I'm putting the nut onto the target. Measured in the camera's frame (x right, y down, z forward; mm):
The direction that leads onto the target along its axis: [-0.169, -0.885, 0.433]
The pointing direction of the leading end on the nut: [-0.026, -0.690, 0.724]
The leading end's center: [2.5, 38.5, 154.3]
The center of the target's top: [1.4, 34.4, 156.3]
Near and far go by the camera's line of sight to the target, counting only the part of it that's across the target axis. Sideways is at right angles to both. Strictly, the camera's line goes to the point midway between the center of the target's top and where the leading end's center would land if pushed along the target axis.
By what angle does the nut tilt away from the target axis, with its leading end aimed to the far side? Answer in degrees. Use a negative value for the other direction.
20.8

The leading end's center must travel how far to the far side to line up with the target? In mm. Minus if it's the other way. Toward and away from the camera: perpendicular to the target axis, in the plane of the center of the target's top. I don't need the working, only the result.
0.0

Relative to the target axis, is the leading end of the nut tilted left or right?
Right

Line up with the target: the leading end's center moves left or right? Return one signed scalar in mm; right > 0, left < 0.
-0.3
